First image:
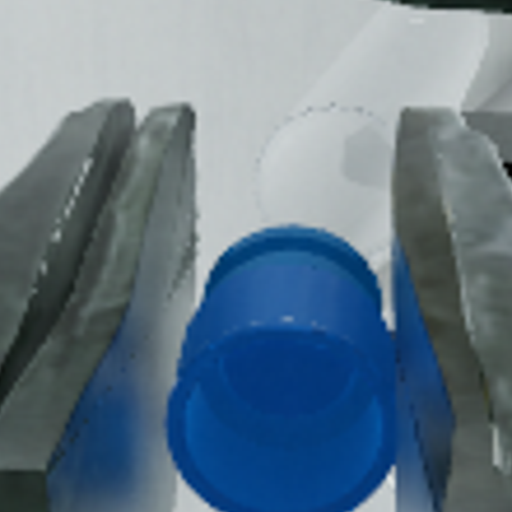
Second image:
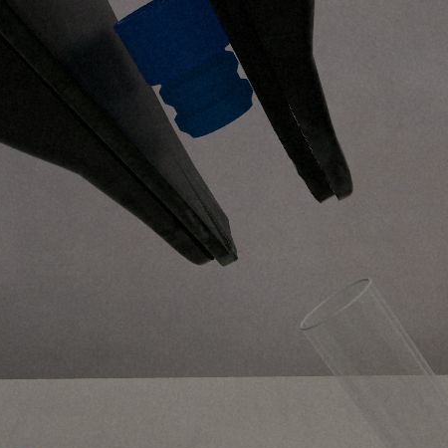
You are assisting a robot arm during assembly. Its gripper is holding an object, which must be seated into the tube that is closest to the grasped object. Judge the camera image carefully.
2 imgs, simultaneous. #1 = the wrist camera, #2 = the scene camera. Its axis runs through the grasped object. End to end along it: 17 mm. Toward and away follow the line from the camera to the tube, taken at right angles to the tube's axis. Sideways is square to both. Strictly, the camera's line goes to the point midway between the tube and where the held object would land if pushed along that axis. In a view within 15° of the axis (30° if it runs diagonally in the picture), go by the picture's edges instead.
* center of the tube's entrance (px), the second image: (334, 302)
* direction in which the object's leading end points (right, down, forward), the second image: [0.44, 0.79, 0.42]
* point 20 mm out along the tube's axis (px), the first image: (291, 256)
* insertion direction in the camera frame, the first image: [0.16, -0.29, 0.94]
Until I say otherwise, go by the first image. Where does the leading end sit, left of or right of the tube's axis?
right
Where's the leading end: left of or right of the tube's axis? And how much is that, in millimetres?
1.4 mm right
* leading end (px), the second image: (222, 120)
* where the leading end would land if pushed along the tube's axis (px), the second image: (344, 296)
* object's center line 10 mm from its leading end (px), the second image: (183, 50)
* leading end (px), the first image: (293, 296)
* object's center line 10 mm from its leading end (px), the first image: (287, 373)
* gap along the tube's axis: 29.0 mm
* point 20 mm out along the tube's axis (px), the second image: (251, 183)
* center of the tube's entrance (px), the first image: (335, 186)
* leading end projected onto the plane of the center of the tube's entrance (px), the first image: (356, 188)
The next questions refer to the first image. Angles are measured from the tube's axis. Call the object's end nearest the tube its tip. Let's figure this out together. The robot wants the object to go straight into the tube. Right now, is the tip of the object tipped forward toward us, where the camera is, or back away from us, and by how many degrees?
Forward toward us, 5.1 degrees.
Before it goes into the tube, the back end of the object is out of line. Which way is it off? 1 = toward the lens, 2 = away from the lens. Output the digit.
2
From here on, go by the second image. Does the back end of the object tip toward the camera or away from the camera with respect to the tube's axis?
toward
